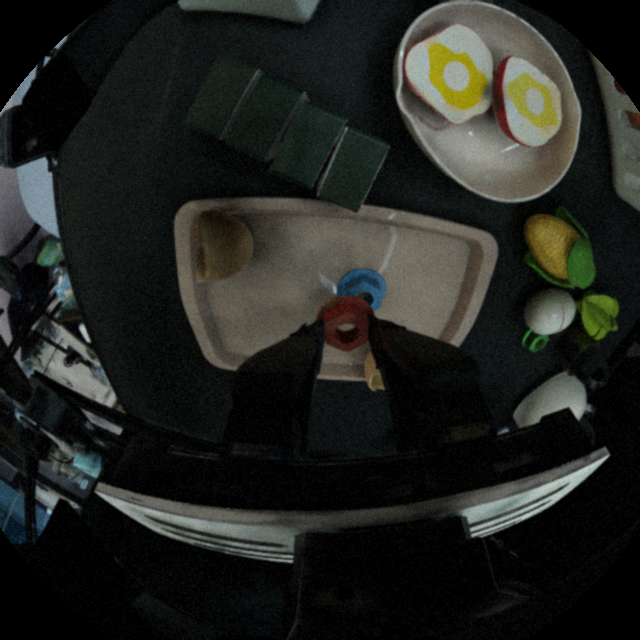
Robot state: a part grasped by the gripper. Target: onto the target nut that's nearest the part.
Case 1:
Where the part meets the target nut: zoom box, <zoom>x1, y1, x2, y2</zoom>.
<zoom>270, 230, 420, 380</zoom>
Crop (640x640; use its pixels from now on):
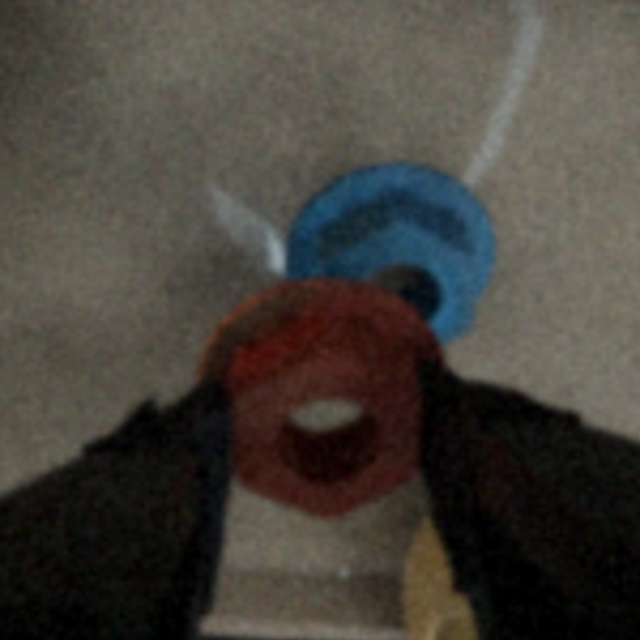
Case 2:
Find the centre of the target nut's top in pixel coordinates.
(399, 300)
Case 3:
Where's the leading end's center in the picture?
(322, 385)
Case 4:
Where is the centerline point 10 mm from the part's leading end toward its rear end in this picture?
(326, 427)
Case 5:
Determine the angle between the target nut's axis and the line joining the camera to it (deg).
36°
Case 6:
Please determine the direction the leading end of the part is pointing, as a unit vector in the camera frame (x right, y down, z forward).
[0.02, -0.55, 0.83]
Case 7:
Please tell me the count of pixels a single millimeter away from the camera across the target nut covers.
5.3
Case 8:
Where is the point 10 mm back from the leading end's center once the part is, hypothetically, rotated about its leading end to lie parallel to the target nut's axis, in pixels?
(326, 433)
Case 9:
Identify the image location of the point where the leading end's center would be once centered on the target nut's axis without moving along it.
(417, 390)
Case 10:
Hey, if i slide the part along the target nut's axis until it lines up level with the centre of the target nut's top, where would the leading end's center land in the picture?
(313, 294)
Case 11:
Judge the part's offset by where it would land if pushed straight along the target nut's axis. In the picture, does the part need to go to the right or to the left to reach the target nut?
It needs to go to the right.
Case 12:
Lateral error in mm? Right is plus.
-12.9 mm
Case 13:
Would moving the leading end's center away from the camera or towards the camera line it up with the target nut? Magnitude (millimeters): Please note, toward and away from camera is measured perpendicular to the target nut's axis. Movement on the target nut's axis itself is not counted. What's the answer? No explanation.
away, 3.3 mm
